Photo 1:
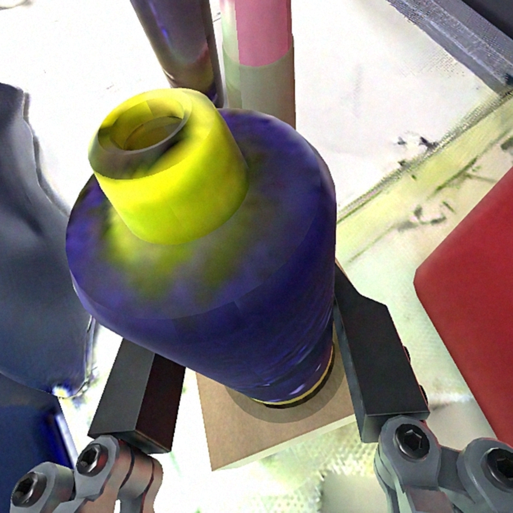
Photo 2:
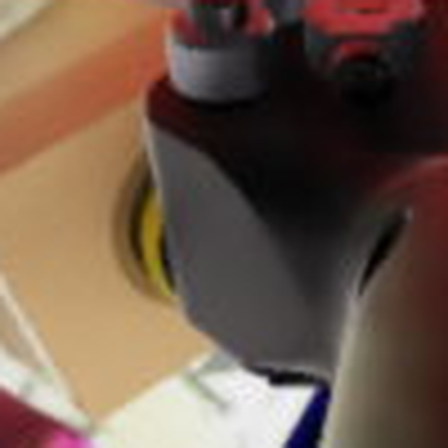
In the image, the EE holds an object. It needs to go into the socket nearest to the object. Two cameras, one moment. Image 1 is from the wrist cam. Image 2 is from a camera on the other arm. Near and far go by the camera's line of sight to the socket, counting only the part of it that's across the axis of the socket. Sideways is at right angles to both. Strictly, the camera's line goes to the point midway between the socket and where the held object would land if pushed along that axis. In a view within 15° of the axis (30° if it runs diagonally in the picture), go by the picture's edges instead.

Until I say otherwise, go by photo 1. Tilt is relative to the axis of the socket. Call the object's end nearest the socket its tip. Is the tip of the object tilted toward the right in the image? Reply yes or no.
no

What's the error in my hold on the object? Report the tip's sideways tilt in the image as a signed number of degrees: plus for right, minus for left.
-6°

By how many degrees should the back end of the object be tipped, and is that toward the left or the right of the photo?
6°, toward the left.

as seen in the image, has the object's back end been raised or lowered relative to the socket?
it's been lowered.

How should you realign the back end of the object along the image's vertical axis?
Tilt it up

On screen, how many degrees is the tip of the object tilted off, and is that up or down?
4°, up
